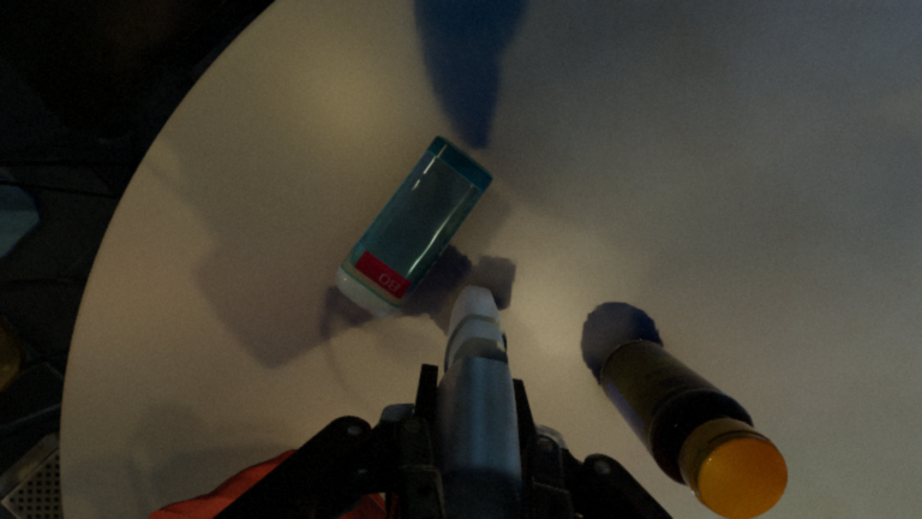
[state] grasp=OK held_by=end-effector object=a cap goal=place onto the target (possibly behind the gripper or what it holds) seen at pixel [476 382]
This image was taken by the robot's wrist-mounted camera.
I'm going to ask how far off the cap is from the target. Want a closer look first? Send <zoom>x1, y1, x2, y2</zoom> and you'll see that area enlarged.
<zoom>300, 199, 620, 519</zoom>
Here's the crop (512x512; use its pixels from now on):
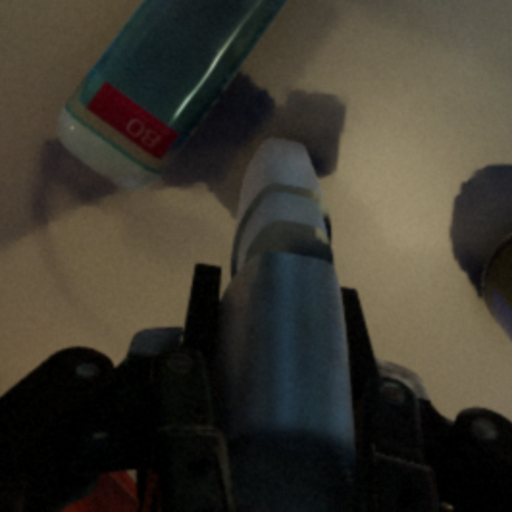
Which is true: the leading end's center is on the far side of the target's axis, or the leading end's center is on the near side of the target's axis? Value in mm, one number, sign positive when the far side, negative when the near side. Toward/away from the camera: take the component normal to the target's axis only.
1
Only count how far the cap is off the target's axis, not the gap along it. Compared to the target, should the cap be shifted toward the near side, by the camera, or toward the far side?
Toward the near side, 1 mm.
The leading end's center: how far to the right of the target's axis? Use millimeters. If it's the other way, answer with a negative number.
-2
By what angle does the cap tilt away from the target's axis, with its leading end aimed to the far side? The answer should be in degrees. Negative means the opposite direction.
-22
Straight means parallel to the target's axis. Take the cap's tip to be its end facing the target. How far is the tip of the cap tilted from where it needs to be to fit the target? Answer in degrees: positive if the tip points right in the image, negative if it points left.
+3°
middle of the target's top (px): (283, 292)
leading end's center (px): (276, 318)
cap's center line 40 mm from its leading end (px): (274, 479)
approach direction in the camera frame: [0.01, -0.13, 0.99]
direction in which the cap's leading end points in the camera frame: [0.04, -0.50, 0.86]
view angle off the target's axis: 25°
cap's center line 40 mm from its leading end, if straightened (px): (281, 417)
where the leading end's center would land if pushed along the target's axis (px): (276, 298)
